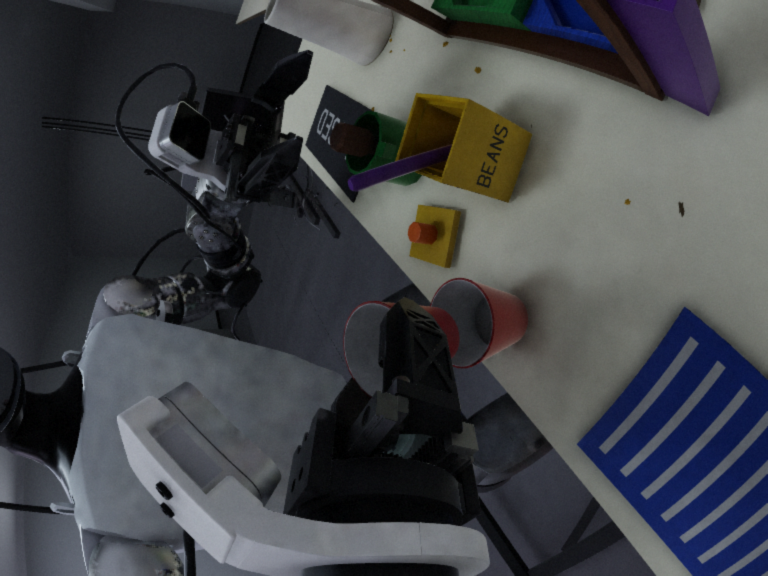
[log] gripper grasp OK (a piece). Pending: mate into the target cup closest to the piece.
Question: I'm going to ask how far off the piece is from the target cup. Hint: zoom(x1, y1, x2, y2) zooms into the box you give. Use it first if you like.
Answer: zoom(340, 220, 540, 420)
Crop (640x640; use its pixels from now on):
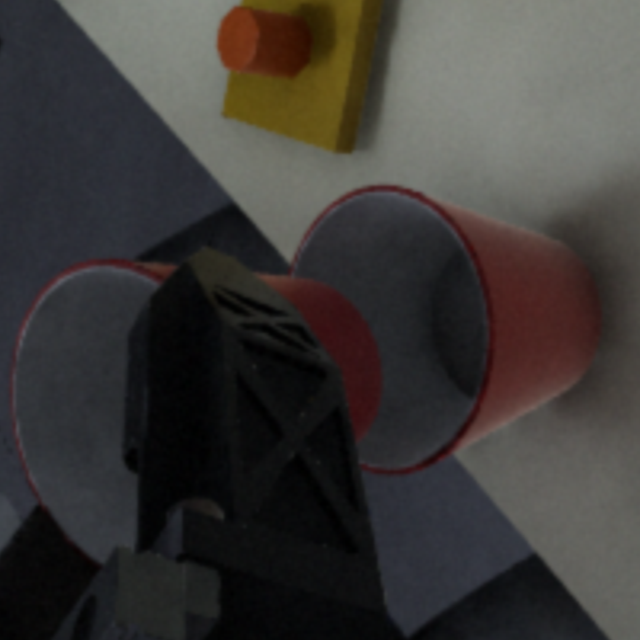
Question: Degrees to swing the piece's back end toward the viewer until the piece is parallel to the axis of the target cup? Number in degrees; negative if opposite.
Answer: -10
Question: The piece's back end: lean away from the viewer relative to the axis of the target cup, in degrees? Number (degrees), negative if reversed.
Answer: -10
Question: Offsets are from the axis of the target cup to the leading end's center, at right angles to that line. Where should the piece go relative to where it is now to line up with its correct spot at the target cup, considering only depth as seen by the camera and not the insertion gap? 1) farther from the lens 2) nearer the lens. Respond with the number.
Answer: 2
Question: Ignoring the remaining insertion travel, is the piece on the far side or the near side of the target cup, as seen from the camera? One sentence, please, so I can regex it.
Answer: It is on the far side.
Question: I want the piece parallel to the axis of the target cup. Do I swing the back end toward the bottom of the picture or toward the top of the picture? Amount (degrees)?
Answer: 7° up
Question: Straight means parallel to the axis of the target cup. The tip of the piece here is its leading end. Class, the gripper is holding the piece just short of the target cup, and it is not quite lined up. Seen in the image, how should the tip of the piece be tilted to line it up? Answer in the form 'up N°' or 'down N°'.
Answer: down 7°
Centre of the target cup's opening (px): (378, 330)
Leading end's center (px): (305, 369)
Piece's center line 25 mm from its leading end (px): (220, 396)
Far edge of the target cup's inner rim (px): (287, 340)
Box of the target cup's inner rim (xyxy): [286, 193, 483, 465]
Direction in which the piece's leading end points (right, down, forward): [0.69, -0.09, 0.71]
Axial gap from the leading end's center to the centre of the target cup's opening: 6.5 mm
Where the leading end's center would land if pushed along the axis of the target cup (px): (329, 367)
